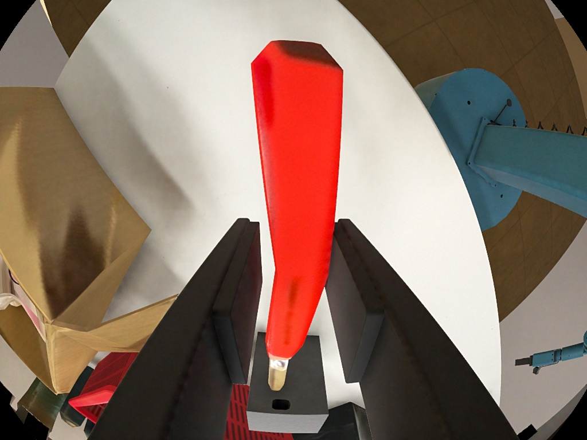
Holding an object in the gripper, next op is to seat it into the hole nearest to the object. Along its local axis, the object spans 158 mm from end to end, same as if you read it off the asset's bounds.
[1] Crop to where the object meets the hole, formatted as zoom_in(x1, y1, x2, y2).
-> zoom_in(220, 340, 320, 440)
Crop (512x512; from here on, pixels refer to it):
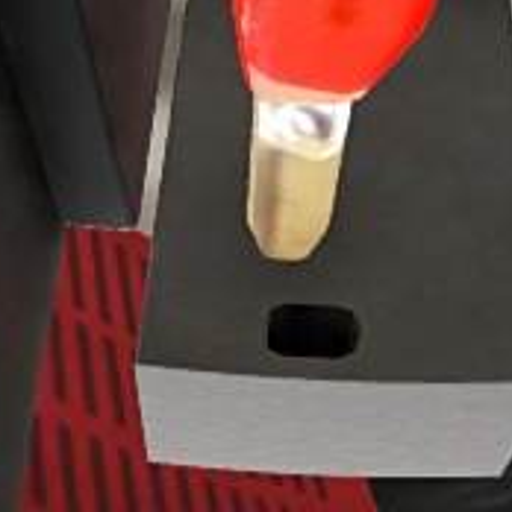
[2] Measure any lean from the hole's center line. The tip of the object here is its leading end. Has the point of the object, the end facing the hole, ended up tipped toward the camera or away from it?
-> Away from it
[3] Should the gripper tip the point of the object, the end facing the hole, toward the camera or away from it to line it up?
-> Toward the camera
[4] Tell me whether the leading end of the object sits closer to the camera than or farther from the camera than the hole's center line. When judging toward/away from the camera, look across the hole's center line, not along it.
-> Farther
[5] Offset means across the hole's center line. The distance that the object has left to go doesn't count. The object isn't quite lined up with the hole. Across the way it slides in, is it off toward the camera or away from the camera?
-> away
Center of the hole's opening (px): (311, 330)
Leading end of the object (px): (285, 245)
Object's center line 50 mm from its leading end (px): (302, 22)
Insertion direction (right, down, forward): [-0.10, 0.93, 0.34]
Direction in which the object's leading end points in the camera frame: [-0.08, 0.90, 0.42]
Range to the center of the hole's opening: 16.5 cm
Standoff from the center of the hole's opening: 17 mm
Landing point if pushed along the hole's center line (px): (279, 302)
